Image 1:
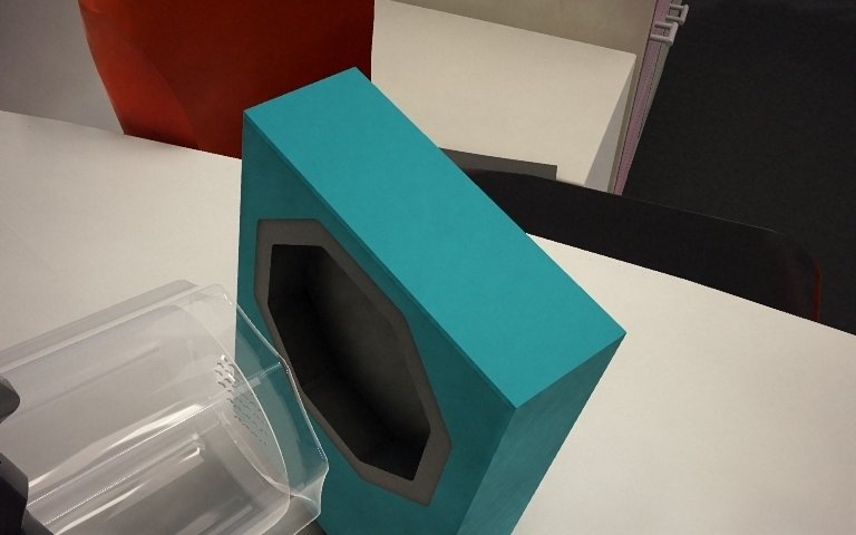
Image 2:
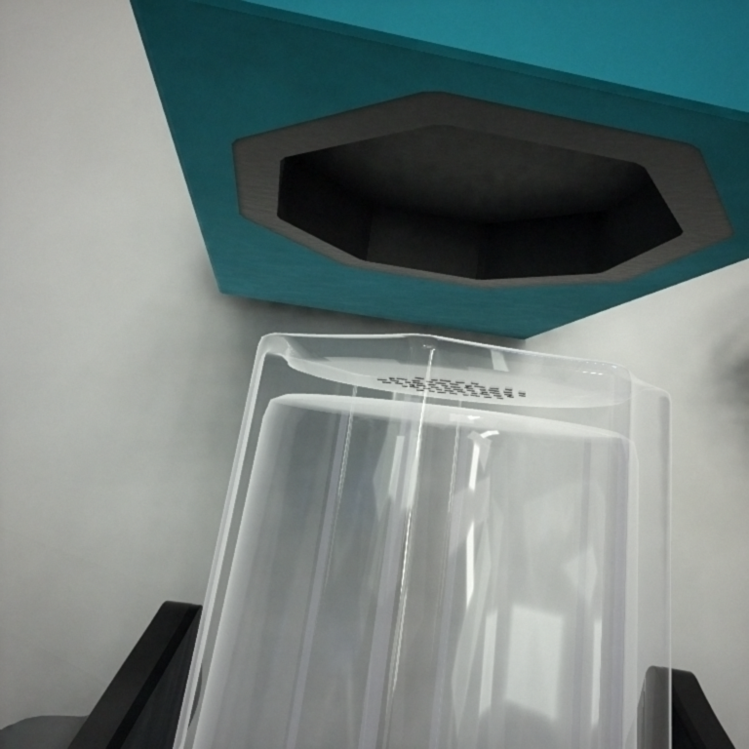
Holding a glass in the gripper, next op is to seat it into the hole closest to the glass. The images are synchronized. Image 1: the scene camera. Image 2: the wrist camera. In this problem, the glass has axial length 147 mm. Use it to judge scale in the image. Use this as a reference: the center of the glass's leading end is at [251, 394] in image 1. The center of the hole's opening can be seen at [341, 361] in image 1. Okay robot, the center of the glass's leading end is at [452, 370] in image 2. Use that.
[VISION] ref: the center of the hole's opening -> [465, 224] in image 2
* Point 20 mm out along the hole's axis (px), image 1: [281, 396]
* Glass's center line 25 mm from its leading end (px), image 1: [164, 444]
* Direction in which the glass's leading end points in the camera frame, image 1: [0.76, -0.42, 0.50]
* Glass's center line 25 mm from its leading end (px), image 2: [436, 517]
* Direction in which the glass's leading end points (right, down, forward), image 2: [0.12, -0.99, 0.10]
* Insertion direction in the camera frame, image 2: [0.12, -0.99, 0.11]
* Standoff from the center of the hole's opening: 28 mm
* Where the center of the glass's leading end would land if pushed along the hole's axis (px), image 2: [469, 211]
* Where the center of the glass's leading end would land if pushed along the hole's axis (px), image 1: [341, 343]
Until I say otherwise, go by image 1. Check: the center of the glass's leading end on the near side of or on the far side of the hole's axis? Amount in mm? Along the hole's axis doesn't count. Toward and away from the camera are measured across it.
6 mm to the near side
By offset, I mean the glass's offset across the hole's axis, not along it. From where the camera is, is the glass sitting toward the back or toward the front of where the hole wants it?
front
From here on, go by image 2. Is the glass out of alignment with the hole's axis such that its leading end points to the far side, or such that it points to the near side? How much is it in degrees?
1° to the near side
